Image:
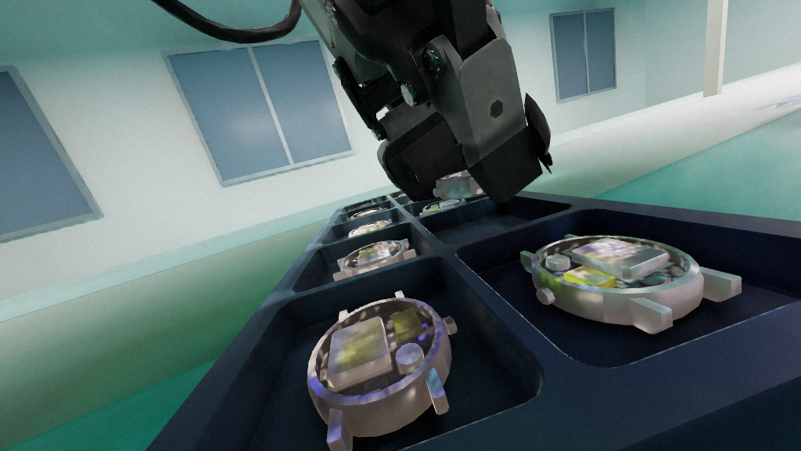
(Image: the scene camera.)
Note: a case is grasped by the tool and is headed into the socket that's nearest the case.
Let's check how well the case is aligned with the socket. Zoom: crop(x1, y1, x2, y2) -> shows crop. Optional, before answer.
crop(310, 50, 650, 390)
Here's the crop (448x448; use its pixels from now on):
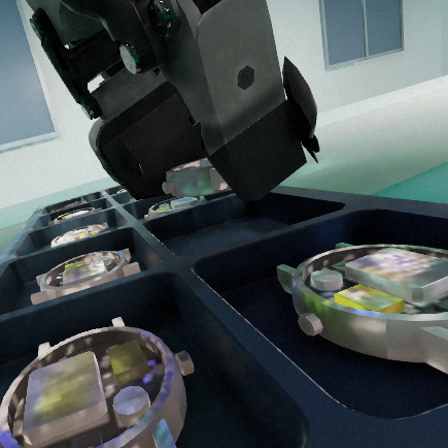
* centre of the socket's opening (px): [225, 216]
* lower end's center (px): [219, 185]
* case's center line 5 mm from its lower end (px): [217, 172]
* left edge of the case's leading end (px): [172, 195]
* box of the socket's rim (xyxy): [140, 189, 354, 259]
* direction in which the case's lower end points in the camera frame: [0.26, 0.94, 0.22]
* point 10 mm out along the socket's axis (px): [221, 193]
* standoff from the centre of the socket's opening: 16 mm
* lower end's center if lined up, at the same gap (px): [218, 179]
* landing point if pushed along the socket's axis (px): [226, 225]
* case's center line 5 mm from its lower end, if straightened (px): [217, 172]

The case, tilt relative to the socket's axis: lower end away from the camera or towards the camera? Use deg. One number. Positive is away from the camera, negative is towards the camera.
-1

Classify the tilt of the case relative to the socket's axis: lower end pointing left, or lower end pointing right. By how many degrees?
right, 1 degree

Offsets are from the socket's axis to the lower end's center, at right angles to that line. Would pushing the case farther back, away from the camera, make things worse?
No

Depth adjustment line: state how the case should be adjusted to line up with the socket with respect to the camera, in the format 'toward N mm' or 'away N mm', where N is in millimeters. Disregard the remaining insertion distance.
away 14 mm
